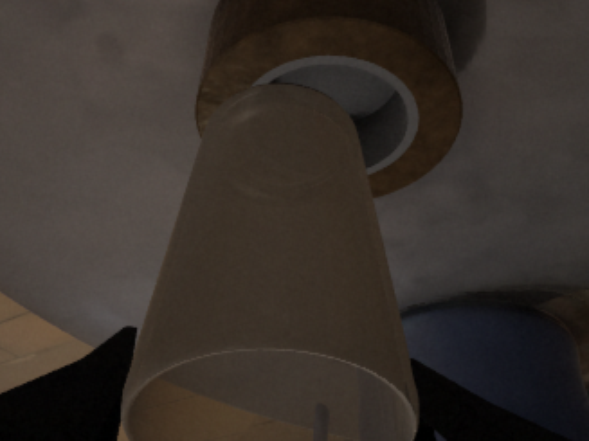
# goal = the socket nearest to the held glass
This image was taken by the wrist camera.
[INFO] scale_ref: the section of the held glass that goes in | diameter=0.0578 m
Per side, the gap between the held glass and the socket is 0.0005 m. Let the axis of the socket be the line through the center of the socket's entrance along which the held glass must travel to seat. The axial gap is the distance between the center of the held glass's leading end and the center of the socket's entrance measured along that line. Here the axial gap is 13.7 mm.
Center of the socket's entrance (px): (327, 124)
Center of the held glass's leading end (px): (281, 141)
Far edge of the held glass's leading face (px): (281, 194)
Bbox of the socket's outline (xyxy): [248, 64, 407, 175]
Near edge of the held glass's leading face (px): (280, 80)
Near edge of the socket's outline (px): (331, 64)
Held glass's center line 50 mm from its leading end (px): (276, 254)
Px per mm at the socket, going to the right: 2.7
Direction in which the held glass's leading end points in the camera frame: [0.00, -0.60, 0.80]
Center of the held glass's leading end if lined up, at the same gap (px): (328, 152)
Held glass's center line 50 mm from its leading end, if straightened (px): (274, 266)
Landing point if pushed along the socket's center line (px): (282, 113)
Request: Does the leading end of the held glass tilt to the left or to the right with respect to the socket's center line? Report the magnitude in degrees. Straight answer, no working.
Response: Left, 1 degree
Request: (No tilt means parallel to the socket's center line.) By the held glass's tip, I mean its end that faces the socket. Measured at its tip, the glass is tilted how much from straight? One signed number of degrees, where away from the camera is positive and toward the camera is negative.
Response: +7°
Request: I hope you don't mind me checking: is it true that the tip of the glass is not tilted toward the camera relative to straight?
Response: Yes
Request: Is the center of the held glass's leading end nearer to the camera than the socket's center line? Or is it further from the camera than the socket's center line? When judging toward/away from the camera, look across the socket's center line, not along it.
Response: Nearer
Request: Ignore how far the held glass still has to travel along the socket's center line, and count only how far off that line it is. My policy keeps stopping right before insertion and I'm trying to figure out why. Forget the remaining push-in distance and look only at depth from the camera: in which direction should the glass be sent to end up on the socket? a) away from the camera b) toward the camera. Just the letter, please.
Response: a
